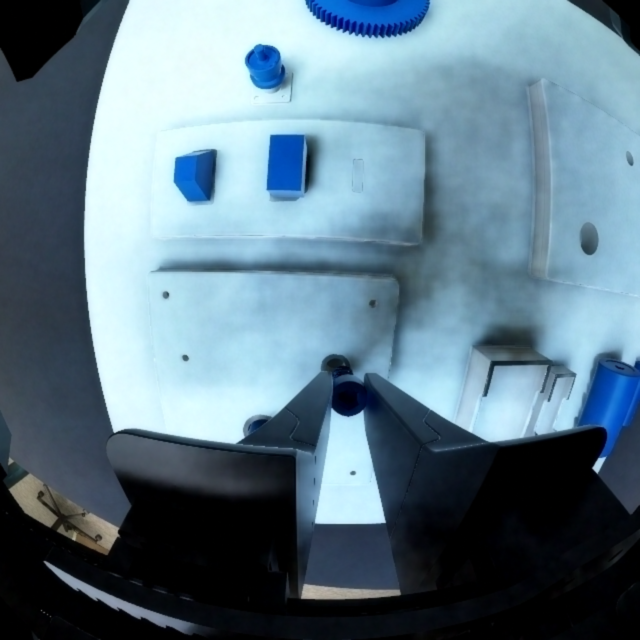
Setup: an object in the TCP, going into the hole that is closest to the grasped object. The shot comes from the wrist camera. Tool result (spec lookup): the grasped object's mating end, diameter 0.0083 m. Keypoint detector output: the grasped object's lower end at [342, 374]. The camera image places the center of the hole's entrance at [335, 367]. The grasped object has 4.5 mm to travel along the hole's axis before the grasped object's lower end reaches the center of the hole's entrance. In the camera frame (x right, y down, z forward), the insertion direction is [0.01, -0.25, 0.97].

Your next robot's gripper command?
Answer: Tilt the object's back end 7.4 degrees away from the camera, pivoting on its leading end. Move the object 2.8 mm left and 1.6 mm towards the camera. Then push it straight in.
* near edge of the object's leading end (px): [341, 365]
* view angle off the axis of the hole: 23.6 degrees
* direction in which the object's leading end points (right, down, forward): [0.00, -0.12, 0.99]
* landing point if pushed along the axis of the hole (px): [342, 370]
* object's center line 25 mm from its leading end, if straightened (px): [347, 404]
